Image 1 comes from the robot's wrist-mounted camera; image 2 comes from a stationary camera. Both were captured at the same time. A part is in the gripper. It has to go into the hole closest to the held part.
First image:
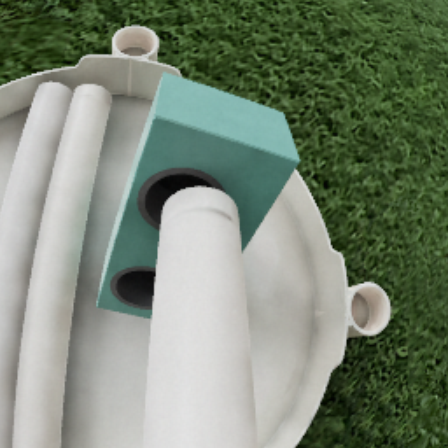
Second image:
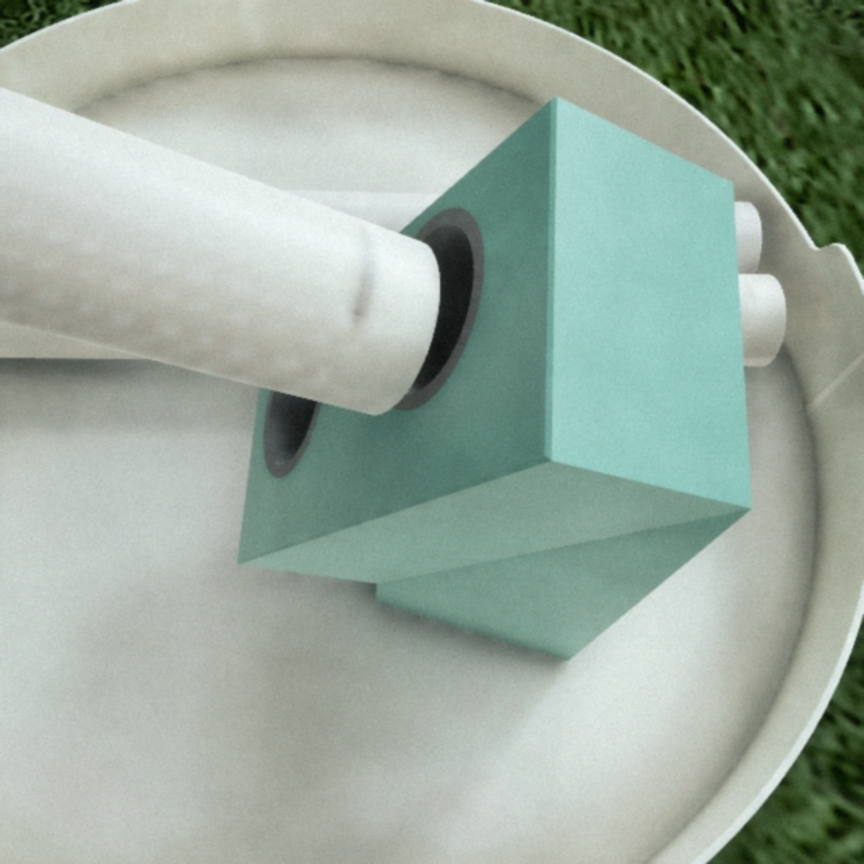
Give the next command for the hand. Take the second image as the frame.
Move the part 4.7 mm toward the top of the picture and 5.4 mm further from the camera. Then push it straight in.
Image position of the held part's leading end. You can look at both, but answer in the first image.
(200, 215)
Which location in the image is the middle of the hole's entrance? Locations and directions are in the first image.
(182, 204)
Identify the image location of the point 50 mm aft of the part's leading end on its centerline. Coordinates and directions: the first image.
(199, 327)
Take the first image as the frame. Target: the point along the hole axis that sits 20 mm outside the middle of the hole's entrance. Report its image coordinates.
(180, 240)
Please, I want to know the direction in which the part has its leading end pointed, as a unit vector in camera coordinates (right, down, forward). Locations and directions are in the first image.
[-0.03, -0.67, 0.74]
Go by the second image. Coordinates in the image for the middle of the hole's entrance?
(425, 309)
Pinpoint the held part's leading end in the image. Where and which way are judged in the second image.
(394, 328)
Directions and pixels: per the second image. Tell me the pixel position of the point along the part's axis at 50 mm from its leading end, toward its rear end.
(78, 231)
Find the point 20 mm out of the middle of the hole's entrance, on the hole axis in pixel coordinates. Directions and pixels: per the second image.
(320, 275)
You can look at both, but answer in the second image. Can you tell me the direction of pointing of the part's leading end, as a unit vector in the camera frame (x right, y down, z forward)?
[0.86, 0.21, 0.47]
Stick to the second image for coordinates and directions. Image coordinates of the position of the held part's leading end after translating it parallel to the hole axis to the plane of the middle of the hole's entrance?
(430, 339)
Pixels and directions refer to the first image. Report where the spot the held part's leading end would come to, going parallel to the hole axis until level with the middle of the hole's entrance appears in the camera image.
(200, 203)
